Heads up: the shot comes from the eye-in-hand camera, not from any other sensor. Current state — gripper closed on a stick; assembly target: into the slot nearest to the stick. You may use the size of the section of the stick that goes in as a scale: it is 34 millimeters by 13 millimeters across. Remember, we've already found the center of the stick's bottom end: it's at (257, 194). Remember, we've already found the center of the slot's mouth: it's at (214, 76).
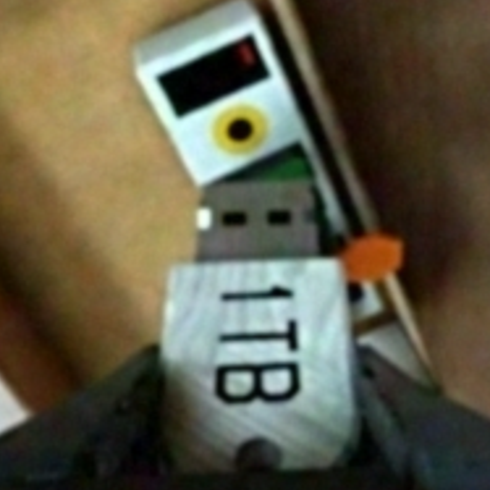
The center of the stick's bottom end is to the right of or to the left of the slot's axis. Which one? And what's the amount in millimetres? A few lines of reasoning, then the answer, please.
Leading end at (257, 194), slot at (214, 76)
Gap along the axis ≈ 93.5 mm
Pushed straight in, it lands at (213, 76)
Its miss has a component of 0.7 px left
Scale that way ≈ 2.47 px/mm
Offset = 0.7 / 2.47 = 0.3 mm
Answer: left, 0.3 mm

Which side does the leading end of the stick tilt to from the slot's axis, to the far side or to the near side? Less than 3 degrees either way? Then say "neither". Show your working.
Leading end at (257, 194)
50 mm back along its center line: (258, 319)
If it were straight, that would be at (293, 292)
The difference has a component of 15.7 px to the far side
At about 2.96 px/mm, that's 15.7 / 2.96 = 5.3 mm
Its tail end leans asin(5.3 / 50) = 6° that way, so its leading end points to the near side
Answer: near side

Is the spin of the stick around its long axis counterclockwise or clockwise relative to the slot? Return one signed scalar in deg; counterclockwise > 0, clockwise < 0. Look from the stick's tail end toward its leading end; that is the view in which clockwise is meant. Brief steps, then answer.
Across its leading end, its midline runs from (202, 195) to (310, 192)
Matched to the slot, that would run from (207, 209) to (307, 178)
So it's rolled about 20° clockwise
Answer: -20

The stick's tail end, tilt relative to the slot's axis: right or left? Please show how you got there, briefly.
Leading end at (257, 194)
50 mm back along its center line: (258, 319)
If it were straight, that would be at (293, 292)
The difference has a component of 42.6 px left
At about 3.86 px/mm, that's 42.6 / 3.86 = 11.0 mm
Its tail end leans asin(11.0 / 50) = 13° that way, so its leading end points right
Answer: left
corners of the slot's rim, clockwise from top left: (160, 78), (249, 38), (266, 75), (179, 114)
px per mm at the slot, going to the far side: 2.2
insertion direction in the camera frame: [-0.26, -0.44, 0.86]
